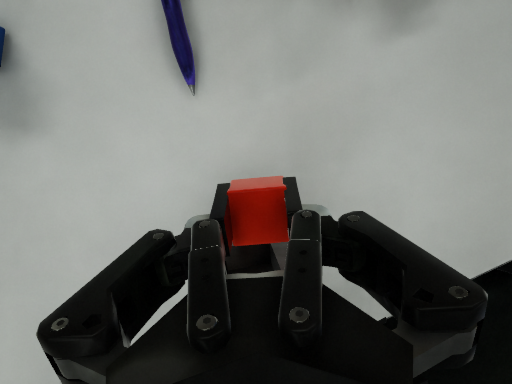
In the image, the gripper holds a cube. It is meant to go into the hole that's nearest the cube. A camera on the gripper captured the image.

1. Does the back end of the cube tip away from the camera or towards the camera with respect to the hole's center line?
away
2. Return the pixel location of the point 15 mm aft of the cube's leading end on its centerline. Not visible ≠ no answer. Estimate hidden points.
[259, 208]
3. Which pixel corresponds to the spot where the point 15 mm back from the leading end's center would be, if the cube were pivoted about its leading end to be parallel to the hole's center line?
[259, 210]
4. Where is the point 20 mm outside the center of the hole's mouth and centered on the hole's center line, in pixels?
[240, 229]
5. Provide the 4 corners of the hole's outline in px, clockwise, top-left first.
[212, 249], [268, 239], [281, 271], [215, 283]
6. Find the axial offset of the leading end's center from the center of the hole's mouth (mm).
19.1
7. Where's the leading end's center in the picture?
[262, 235]
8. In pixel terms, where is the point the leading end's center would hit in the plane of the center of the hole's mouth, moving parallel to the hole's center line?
[265, 264]
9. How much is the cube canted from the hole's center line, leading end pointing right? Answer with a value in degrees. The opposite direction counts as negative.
-1
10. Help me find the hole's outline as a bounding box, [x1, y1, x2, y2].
[212, 239, 281, 283]
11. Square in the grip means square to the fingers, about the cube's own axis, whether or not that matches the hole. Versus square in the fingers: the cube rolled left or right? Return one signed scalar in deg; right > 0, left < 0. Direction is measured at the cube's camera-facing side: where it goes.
1
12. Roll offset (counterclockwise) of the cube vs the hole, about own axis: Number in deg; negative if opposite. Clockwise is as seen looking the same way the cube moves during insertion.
-10
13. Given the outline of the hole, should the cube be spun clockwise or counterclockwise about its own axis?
counterclockwise
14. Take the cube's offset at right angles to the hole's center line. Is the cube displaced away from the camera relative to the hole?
No
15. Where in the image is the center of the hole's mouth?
[244, 259]
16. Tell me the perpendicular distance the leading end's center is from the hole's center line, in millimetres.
13.6
